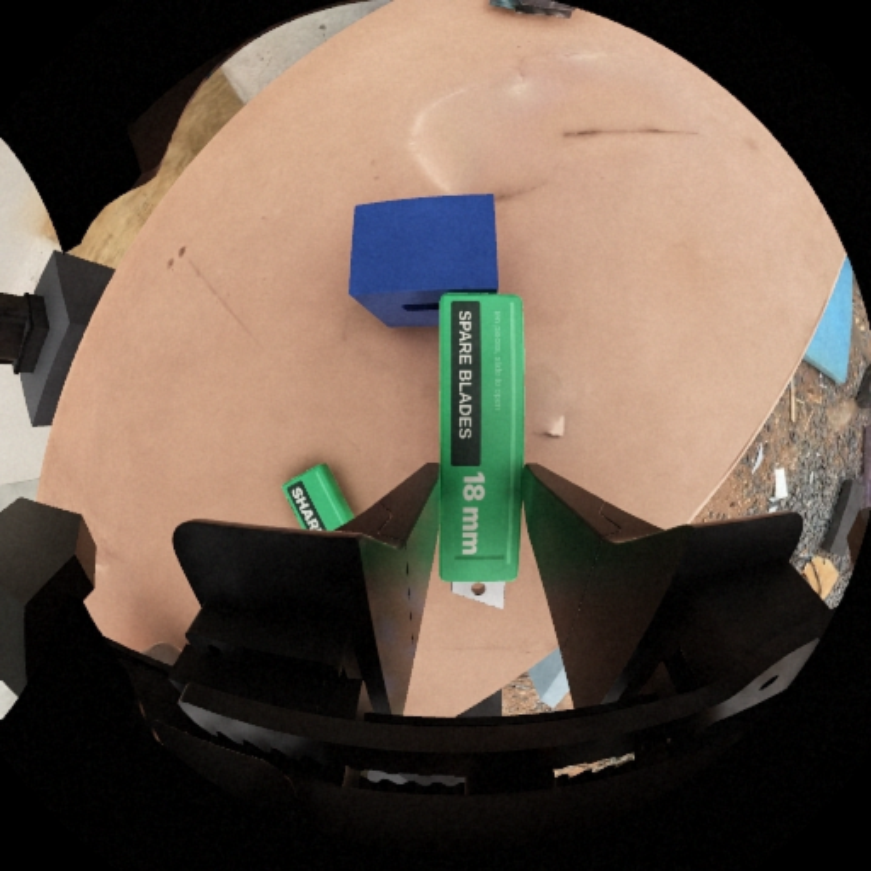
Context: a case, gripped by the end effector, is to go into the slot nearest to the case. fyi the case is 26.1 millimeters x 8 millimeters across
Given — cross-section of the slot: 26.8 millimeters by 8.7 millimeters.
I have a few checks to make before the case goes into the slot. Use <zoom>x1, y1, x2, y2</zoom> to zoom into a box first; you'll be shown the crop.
<zoom>330, 190, 700, 560</zoom>
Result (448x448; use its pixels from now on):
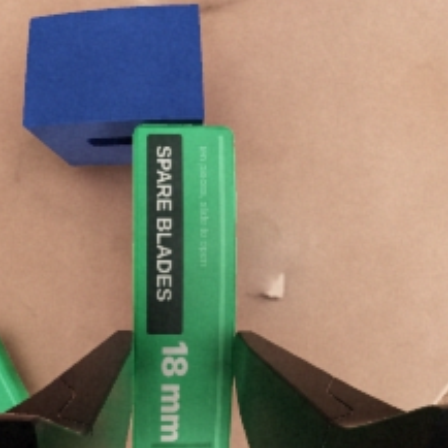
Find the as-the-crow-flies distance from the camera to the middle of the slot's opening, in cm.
13.7 cm
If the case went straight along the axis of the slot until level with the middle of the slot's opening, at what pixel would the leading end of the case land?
[183, 123]
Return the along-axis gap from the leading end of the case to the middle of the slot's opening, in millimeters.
1
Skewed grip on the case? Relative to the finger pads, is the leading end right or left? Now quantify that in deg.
0°
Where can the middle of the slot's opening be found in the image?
[132, 140]
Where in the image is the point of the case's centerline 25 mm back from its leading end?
[184, 220]
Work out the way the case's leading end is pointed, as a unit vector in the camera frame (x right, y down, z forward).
[0.00, -1.00, -0.05]
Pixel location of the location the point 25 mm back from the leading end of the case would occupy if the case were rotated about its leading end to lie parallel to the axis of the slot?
[184, 220]
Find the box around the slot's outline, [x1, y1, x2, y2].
[85, 135, 178, 146]
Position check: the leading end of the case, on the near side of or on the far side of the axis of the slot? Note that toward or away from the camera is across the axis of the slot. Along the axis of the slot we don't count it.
near side
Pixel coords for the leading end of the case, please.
[183, 127]
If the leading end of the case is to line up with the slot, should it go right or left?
left
